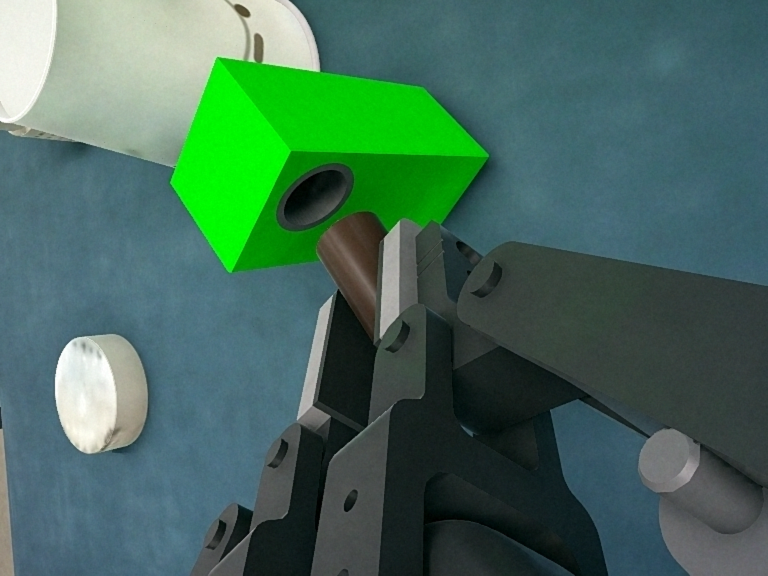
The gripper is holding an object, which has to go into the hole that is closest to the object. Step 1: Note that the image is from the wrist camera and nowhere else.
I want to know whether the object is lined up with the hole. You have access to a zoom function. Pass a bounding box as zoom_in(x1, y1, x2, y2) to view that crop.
zoom_in(240, 110, 430, 300)
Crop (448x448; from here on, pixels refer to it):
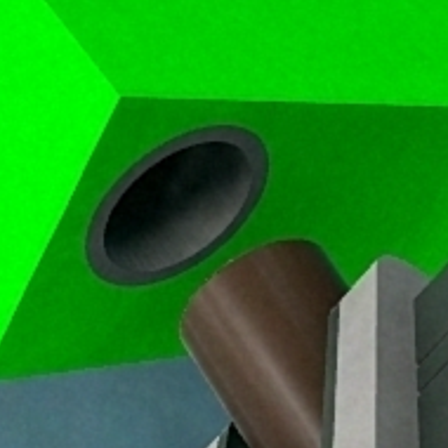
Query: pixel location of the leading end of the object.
[253, 296]
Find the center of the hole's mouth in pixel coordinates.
[179, 208]
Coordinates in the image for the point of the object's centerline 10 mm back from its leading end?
[306, 377]
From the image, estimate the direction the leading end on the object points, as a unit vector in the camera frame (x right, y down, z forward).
[-0.50, -0.77, 0.40]
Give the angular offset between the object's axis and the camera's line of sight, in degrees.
60°
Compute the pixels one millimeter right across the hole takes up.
10.3
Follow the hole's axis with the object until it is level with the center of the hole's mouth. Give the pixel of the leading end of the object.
[179, 201]
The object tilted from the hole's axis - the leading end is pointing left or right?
right
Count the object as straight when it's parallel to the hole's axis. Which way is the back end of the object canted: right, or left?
It's canted left.
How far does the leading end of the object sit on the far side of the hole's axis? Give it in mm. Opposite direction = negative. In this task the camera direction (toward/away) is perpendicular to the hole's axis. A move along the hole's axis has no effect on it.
-1
